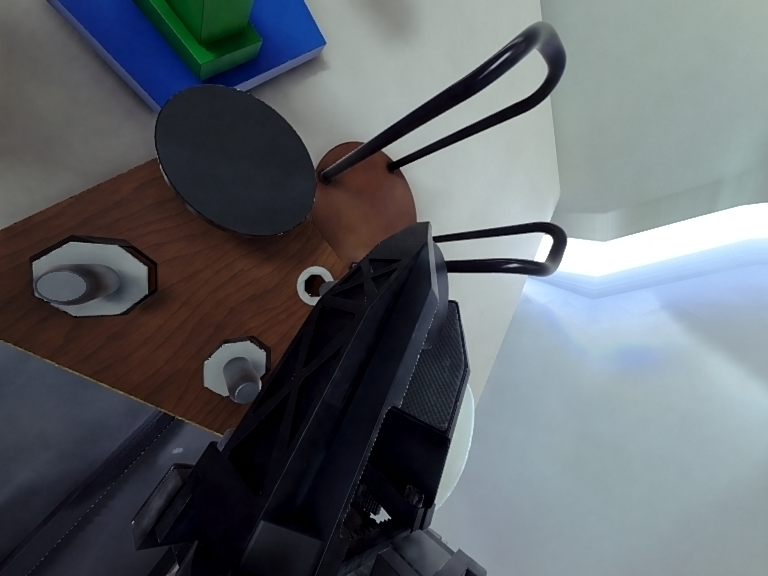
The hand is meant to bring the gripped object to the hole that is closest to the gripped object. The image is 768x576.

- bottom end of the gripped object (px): (324, 290)
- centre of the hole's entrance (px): (316, 285)
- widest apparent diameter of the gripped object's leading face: 16 px
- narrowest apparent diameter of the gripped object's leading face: 12 px
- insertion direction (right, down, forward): [-0.67, -0.06, 0.74]
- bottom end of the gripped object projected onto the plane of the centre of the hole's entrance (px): (321, 289)

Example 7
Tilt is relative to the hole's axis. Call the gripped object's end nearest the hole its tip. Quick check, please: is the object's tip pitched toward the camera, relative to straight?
Yes

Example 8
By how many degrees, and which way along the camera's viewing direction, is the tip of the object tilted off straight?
14° toward the camera

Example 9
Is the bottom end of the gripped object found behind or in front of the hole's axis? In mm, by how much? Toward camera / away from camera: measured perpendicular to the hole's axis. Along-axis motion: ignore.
behind, 2.8 mm

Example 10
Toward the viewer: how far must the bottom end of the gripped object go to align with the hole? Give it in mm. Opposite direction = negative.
2.8
